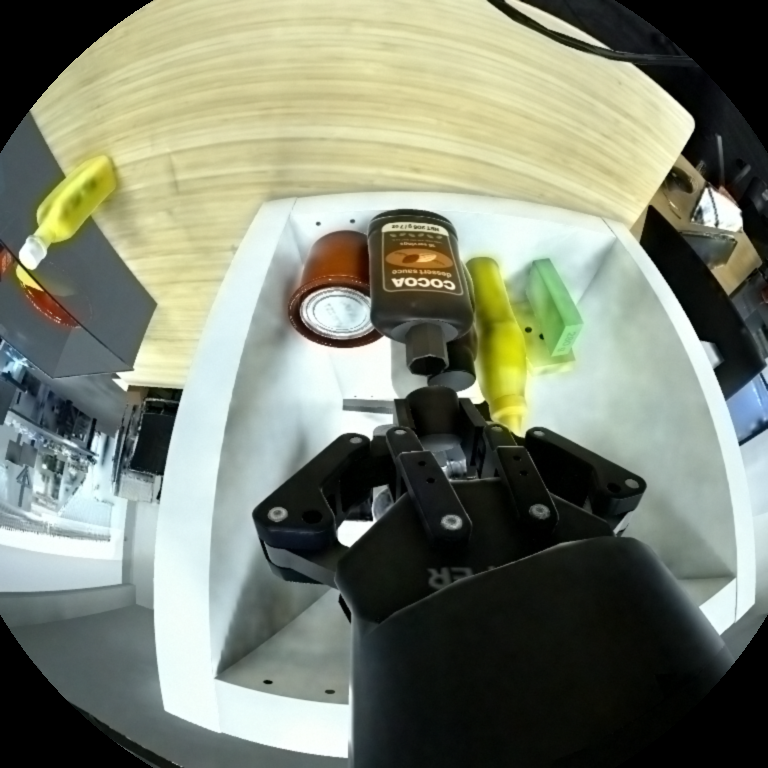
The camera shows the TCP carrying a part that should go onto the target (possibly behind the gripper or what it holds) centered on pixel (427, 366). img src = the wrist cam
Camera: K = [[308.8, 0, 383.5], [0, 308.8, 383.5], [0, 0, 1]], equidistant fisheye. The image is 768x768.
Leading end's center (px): (431, 399)
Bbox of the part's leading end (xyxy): [404, 385, 457, 411]
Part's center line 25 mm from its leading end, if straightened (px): (434, 442)
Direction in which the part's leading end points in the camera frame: [-0.02, -0.85, 0.52]
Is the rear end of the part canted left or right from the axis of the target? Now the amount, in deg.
Right, 1°
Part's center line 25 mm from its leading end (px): (435, 441)
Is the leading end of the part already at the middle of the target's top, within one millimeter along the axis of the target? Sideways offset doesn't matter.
No
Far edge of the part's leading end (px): (431, 411)
